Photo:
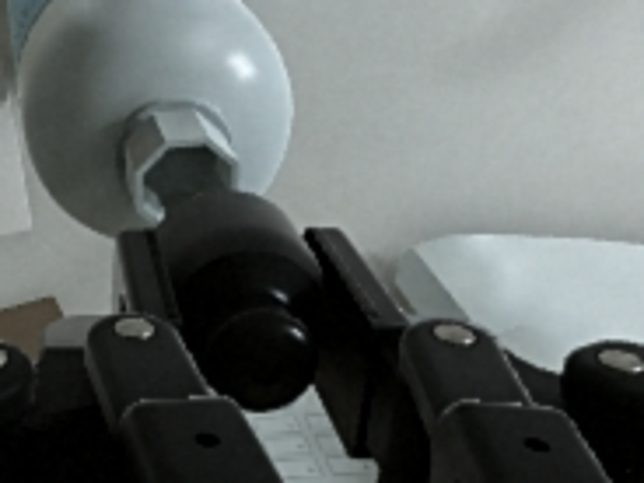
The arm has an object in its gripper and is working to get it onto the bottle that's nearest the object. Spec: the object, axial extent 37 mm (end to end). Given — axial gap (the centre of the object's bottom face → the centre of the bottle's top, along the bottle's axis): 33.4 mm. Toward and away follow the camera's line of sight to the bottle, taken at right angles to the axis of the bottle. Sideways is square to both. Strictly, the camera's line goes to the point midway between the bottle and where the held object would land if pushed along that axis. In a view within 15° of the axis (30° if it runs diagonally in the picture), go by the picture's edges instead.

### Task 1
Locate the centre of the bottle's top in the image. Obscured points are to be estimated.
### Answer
(187, 187)
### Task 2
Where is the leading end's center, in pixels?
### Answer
(221, 262)
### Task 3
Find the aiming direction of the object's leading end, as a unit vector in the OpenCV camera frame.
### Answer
[-0.02, -0.39, 0.92]
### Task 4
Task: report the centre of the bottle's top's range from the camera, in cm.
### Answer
20.8 cm
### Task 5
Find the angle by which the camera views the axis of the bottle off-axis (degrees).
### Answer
28 degrees
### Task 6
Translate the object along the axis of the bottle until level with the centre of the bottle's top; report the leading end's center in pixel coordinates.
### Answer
(185, 181)
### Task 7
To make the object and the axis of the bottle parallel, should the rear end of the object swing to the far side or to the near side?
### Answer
far side
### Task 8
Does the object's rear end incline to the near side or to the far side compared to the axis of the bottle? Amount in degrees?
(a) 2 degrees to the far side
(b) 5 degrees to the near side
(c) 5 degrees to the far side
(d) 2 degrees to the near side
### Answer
b
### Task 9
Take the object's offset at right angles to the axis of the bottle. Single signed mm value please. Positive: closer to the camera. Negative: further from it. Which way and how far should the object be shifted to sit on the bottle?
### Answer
-1.6
